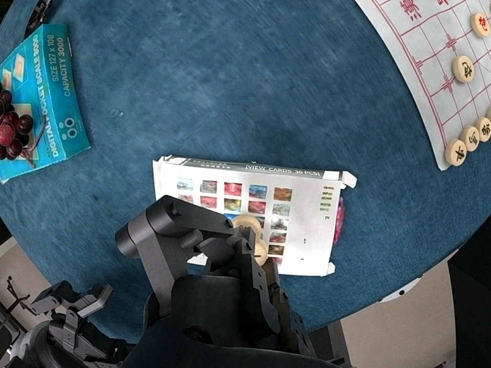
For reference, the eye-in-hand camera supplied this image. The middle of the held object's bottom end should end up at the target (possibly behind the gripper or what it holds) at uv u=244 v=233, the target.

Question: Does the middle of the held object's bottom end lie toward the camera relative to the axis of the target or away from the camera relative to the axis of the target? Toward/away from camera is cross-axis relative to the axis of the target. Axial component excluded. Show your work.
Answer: Leading end at (251, 249), target at (244, 233)
Gap along the axis ≈ 6.6 mm
Pushed straight on, it lands at (252, 244)
Its miss has a component of 9.6 px away from the camera
Scale that way ≈ 1.04 px/mm
Offset = 9.6 / 1.04 = 9.2 mm
Answer: away
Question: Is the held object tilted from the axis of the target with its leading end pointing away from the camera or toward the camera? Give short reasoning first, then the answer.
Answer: If it were straight, the held object would be seen about 37° from end-on
It's seen about 31° from end-on
Its tail end leans 37 - 31 = 6° toward the camera, so its leading end points away from the camera
Answer: away
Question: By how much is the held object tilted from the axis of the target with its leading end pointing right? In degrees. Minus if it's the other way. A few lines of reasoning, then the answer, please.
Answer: Leading end at (251, 249)
10 mm back along its center line: (249, 255)
If it were straight, that would be at (251, 257)
The difference has a component of 1.9 px left
At about 1.36 px/mm, that's 1.9 / 1.36 = 1.4 mm
Its tail end leans asin(1.4 / 10) = 8° that way, so its leading end points right
Answer: 8
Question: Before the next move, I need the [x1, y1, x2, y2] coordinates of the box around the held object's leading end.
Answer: [235, 234, 268, 262]
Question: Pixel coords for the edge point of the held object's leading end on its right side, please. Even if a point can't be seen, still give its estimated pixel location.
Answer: (268, 252)
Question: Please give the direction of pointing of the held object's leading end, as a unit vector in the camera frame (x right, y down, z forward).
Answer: [0.21, -0.24, 0.95]
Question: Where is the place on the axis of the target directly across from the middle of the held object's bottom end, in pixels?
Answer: (243, 238)
